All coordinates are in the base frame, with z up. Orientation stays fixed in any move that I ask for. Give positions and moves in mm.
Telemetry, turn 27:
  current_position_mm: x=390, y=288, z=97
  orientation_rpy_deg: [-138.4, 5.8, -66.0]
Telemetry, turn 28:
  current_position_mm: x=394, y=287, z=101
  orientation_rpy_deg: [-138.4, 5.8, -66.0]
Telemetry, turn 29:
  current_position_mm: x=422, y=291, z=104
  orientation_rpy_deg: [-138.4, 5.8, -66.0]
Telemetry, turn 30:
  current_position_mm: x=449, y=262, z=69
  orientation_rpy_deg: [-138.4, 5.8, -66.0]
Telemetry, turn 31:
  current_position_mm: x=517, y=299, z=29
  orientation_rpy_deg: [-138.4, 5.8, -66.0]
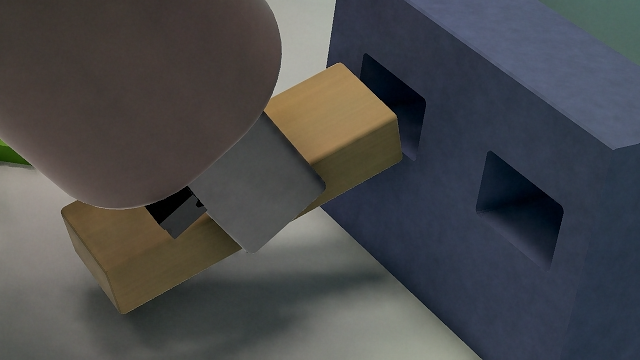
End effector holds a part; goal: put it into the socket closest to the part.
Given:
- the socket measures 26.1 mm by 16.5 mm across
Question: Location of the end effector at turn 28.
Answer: x=394, y=287, z=101
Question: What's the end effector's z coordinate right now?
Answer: 29
